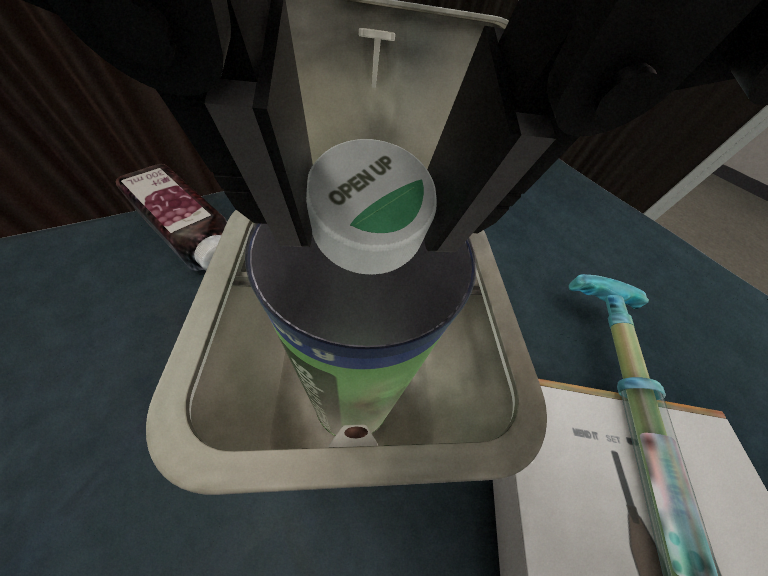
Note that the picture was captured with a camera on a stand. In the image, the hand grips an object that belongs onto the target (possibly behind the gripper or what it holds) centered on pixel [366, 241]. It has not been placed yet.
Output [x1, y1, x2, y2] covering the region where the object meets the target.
[170, 120, 580, 530]
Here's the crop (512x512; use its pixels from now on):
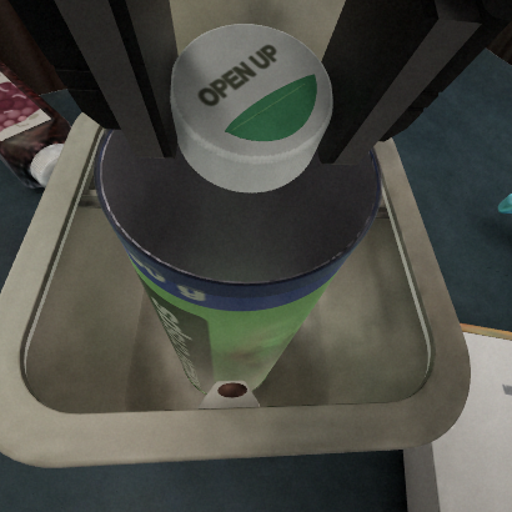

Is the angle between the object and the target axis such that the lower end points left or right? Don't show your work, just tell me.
left

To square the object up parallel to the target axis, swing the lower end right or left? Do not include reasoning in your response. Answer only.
right

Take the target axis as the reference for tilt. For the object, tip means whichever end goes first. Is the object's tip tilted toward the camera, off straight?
No.

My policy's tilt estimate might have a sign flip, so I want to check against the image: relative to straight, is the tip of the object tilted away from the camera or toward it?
The tip is tilted away from the camera.

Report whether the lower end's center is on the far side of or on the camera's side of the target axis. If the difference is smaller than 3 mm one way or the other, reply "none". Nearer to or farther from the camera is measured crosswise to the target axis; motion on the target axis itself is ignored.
none

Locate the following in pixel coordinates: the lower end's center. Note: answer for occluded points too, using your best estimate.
(248, 127)

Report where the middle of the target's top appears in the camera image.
(245, 151)

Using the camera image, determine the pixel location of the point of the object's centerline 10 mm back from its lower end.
(252, 99)

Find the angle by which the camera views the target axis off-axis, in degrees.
45°

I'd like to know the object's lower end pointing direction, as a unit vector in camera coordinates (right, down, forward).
[-0.13, 0.32, 0.94]

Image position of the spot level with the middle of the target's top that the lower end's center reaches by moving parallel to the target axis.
(246, 151)

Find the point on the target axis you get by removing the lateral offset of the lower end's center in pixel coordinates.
(247, 127)

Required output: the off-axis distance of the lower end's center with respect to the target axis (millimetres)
0.2 mm
